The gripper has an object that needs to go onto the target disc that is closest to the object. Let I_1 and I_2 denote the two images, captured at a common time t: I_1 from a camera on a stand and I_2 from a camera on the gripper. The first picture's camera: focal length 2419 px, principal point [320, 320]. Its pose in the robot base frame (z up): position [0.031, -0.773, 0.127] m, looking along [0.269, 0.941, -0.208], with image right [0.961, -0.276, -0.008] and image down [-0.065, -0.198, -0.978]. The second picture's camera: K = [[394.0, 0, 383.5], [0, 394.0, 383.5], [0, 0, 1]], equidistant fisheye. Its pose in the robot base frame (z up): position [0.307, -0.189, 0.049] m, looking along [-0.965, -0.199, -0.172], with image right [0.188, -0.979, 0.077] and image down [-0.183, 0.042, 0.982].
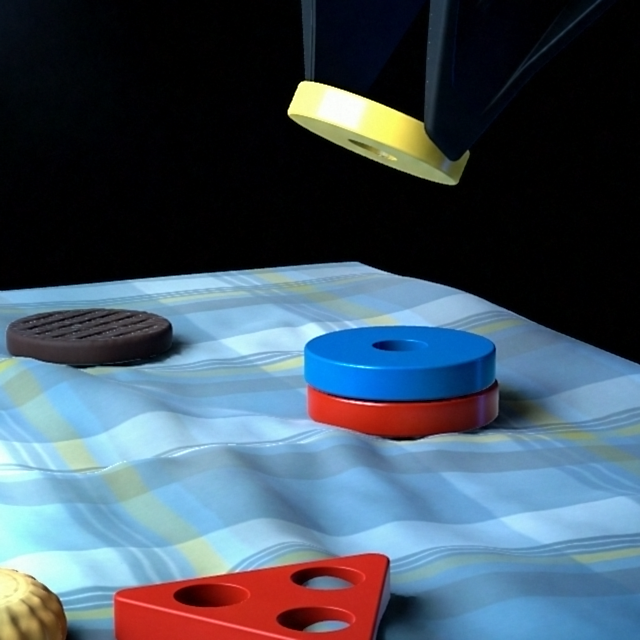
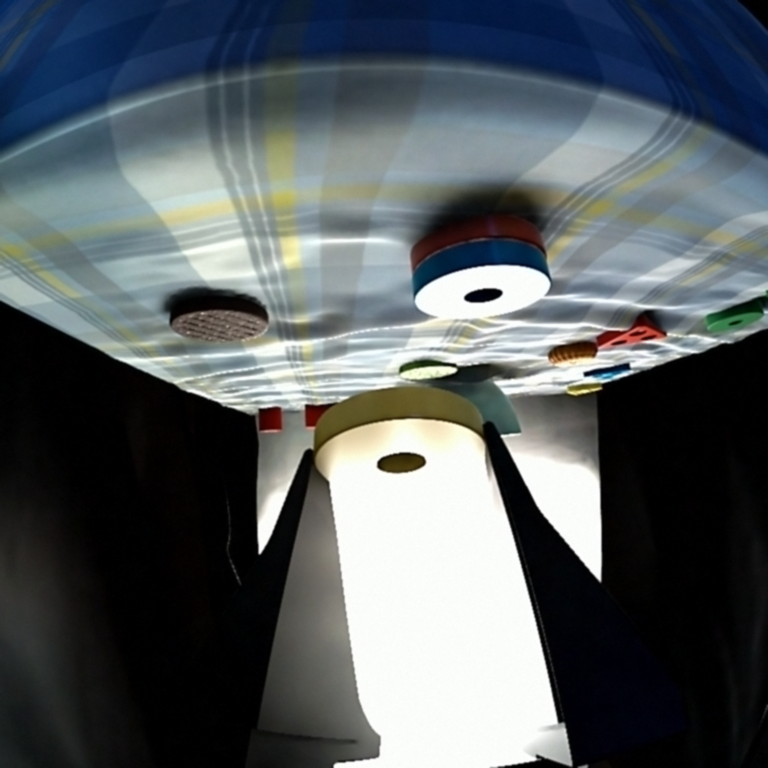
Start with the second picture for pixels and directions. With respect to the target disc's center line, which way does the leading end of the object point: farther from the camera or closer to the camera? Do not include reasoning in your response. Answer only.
farther
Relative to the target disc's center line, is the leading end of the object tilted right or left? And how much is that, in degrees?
left, 3°
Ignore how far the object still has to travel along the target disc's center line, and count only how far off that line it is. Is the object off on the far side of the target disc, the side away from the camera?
No
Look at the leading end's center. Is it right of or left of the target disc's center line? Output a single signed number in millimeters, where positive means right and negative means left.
-29.0
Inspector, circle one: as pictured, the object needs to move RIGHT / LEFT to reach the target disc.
Right
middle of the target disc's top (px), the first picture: [399, 345]
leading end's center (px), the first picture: [371, 149]
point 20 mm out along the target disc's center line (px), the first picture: [399, 261]
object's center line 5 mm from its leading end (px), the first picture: [379, 130]
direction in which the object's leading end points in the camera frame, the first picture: [-0.38, 0.92, -0.03]
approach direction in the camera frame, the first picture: [0.01, 0.98, 0.21]
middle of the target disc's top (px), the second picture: [483, 295]
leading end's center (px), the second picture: [399, 434]
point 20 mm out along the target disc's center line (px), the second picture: [492, 356]
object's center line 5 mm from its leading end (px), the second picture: [400, 451]
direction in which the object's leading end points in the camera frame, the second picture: [-0.05, -0.80, 0.59]
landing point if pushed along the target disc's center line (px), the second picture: [386, 289]
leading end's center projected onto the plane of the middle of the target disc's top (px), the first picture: [372, 316]
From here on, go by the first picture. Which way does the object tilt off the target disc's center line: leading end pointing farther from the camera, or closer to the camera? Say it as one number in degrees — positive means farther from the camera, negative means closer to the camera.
-14
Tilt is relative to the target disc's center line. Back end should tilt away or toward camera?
toward
